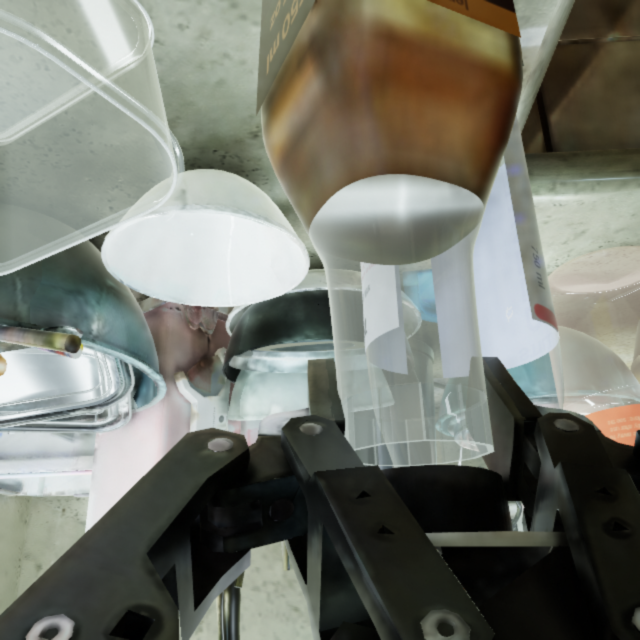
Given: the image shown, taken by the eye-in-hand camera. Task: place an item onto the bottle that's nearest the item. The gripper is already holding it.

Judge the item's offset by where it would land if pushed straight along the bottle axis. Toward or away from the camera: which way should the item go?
Toward the camera
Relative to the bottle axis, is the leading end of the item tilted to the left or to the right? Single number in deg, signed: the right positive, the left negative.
-1
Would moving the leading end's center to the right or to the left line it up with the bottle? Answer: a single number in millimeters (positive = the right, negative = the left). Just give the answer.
0.3
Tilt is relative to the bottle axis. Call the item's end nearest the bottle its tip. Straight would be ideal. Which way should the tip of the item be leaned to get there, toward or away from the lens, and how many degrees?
Toward the lens, 6°
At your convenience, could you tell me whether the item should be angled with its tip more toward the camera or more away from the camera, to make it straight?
Toward
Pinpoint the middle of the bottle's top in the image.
[416, 454]
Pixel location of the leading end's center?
[417, 486]
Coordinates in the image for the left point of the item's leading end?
[333, 491]
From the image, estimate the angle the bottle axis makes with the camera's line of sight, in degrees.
81 degrees
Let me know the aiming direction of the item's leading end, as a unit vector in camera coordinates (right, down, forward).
[-0.03, -0.88, 0.47]
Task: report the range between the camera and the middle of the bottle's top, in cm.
14.6 cm
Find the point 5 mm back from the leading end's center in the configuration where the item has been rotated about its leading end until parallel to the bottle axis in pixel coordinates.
[419, 507]
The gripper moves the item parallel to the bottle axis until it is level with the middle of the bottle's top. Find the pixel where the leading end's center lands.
[415, 461]
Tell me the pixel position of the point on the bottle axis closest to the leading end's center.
[418, 480]
